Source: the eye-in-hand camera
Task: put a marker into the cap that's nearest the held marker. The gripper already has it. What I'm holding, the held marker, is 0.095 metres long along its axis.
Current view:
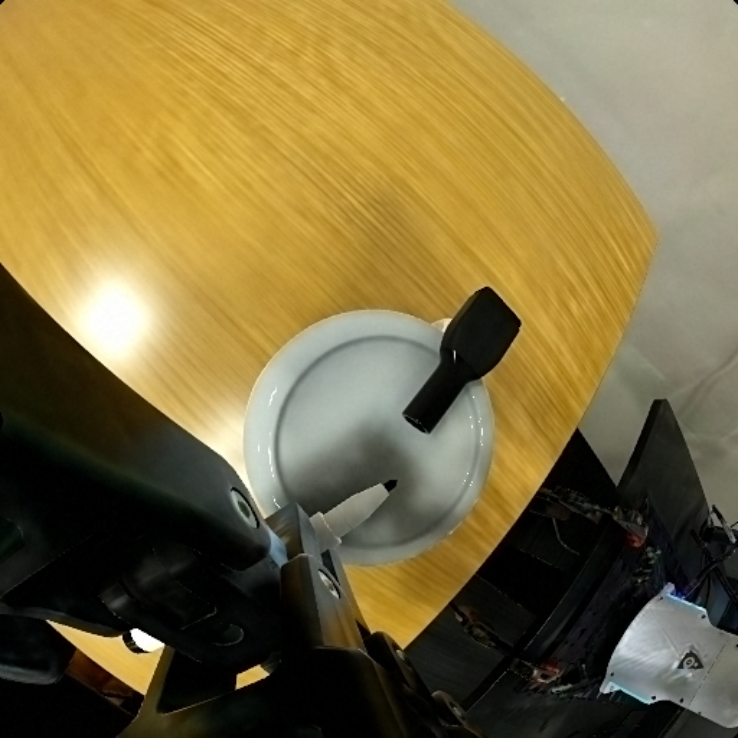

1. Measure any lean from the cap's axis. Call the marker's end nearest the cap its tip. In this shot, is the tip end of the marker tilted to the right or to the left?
It's tilted to the right.
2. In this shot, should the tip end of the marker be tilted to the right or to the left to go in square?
It should be tilted to the left.
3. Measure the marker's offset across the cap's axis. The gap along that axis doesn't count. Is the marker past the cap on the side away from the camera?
No
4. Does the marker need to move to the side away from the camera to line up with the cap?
Yes
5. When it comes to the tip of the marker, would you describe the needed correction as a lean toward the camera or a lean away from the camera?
Toward
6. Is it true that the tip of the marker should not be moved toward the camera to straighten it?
No
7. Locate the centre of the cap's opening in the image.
(415, 424)
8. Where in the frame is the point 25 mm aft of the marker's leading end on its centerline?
(318, 535)
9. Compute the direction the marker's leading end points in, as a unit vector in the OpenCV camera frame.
[0.81, -0.54, 0.23]
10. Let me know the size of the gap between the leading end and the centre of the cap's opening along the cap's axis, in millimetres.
15.2
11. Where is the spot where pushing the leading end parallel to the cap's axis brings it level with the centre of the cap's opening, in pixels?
(432, 433)
